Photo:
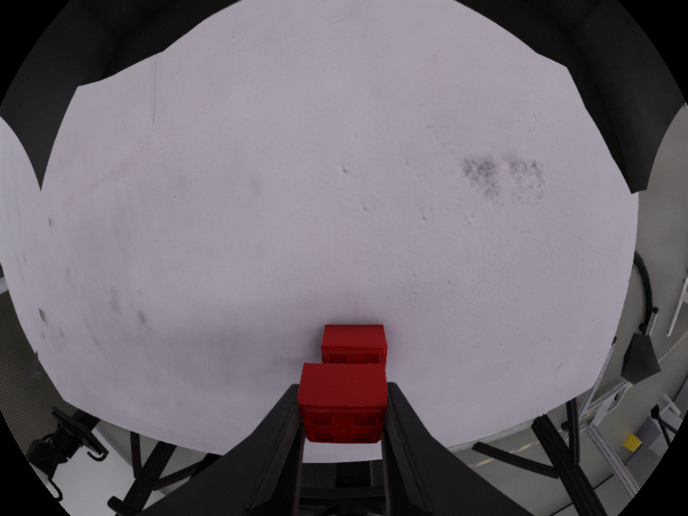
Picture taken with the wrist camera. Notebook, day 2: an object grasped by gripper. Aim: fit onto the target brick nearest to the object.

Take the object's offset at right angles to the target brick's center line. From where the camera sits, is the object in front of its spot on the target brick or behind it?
in front

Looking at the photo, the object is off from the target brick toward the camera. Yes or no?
Yes

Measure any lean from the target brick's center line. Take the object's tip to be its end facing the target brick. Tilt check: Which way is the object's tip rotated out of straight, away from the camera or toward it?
The tip is rotated 10° toward the camera.
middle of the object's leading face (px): (344, 386)
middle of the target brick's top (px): (354, 372)
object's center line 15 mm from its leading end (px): (343, 417)
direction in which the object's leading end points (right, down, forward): [0.03, -0.45, 0.89]
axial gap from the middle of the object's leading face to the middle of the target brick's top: 16.9 mm
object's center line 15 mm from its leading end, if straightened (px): (343, 413)
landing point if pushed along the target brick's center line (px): (345, 361)
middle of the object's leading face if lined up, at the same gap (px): (354, 397)
